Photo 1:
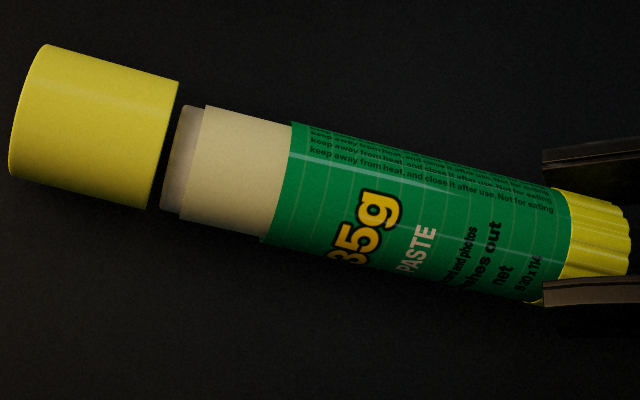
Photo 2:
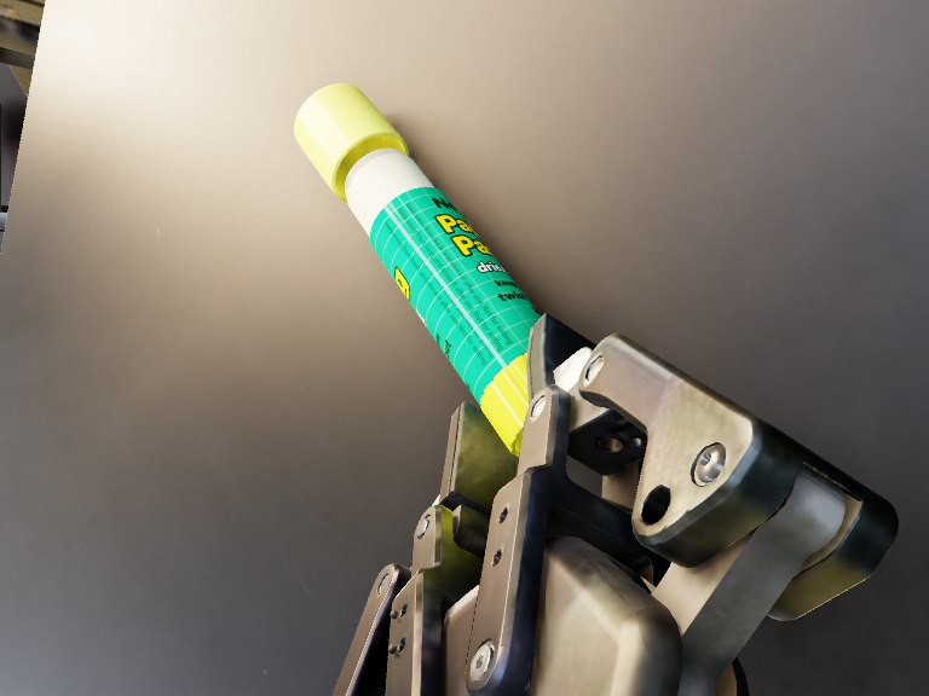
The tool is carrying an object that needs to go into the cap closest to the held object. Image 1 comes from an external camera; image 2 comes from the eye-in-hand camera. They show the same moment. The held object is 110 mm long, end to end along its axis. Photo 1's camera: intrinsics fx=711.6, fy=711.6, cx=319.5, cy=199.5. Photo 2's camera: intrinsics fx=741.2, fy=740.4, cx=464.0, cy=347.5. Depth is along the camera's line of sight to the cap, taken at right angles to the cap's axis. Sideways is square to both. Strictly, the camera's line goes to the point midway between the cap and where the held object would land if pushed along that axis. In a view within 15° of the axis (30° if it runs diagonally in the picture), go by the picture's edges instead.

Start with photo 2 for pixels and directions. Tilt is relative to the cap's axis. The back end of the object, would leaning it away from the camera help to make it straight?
Yes

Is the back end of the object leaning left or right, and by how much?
Left, 1.6°

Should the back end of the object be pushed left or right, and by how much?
Right, 1.6°

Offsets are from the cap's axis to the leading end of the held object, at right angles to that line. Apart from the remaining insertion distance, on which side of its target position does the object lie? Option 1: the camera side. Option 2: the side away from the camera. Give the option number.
2
